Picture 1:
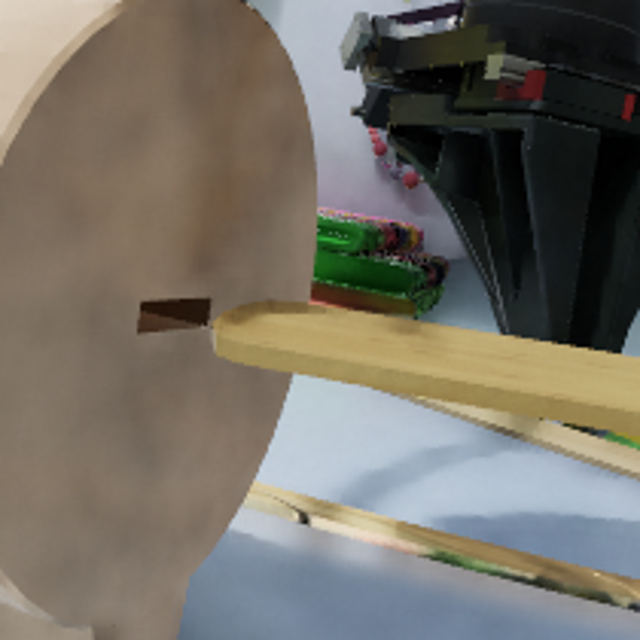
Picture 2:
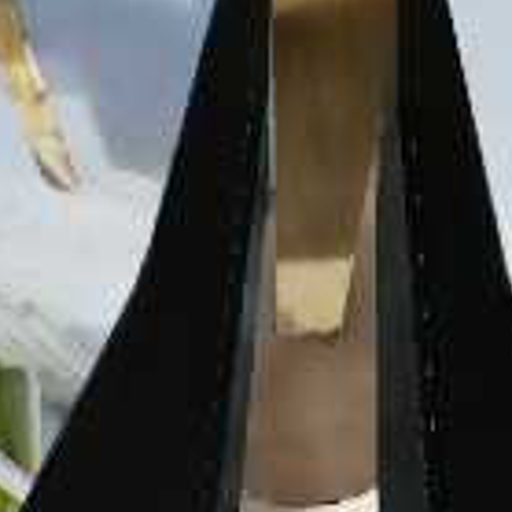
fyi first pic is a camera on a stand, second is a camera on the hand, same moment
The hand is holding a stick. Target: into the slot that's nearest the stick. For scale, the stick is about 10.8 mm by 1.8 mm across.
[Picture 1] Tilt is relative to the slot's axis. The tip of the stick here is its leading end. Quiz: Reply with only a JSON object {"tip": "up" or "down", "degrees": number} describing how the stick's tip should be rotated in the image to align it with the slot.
{"tip": "up", "degrees": 3}

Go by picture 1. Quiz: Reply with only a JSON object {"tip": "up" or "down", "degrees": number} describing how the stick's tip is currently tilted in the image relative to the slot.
{"tip": "down", "degrees": 3}

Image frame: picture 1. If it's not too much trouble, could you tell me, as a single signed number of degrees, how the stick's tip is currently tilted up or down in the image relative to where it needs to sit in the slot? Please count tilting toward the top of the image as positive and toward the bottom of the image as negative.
-3°

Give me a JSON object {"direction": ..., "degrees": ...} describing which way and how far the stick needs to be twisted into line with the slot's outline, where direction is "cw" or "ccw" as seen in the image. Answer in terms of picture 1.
{"direction": "cw", "degrees": 15}
